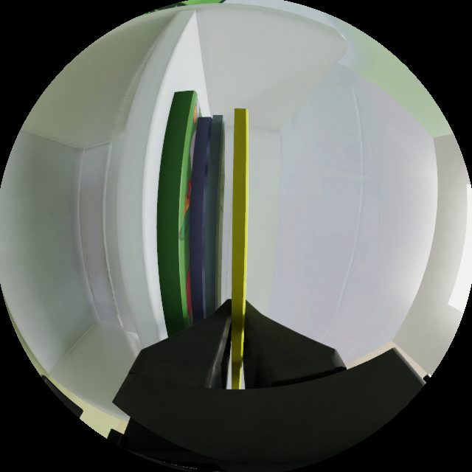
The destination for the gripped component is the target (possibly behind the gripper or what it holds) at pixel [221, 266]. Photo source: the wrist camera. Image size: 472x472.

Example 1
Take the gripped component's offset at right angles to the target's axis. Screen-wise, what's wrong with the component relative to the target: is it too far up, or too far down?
It's too far down on the screen.
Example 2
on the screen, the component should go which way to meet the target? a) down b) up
b
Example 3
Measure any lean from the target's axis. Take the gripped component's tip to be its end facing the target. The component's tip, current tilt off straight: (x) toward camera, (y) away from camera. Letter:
y
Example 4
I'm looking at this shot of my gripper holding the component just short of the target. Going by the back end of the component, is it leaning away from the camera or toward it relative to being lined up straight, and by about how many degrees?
Toward the camera, 4°
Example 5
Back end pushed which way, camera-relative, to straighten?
Away from the camera.
